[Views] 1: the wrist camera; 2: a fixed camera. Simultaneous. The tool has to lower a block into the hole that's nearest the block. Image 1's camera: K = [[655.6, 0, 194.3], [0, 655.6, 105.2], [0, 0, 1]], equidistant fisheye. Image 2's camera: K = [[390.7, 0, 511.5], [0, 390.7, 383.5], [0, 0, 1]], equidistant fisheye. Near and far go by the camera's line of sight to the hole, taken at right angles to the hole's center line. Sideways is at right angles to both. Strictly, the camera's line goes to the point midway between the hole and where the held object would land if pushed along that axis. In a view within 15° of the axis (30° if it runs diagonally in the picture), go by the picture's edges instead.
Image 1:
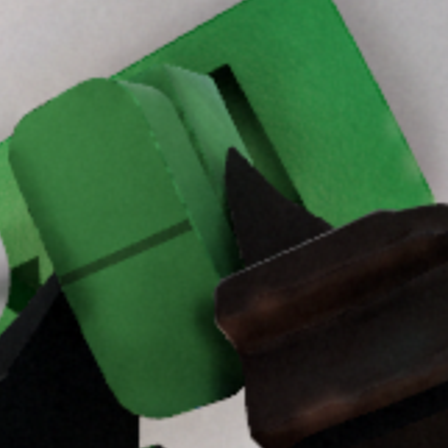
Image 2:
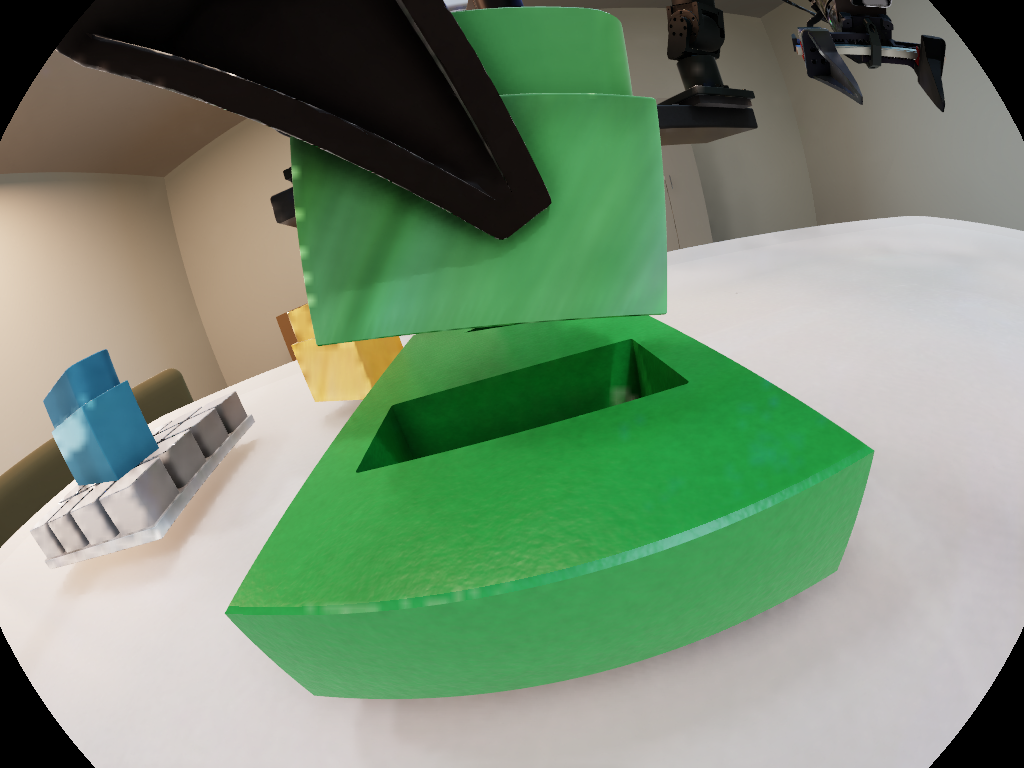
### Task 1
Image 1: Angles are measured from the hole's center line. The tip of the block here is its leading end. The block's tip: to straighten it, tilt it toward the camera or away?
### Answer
Toward, by 6°.
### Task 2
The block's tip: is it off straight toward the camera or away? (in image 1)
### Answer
Away, by 6°.
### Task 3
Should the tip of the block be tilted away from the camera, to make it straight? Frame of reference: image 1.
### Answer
No
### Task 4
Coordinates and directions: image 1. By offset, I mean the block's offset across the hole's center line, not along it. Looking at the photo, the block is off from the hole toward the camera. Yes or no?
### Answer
No
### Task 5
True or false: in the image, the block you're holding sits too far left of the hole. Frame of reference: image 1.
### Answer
True
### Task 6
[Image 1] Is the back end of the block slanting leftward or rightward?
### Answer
It slants leftward.
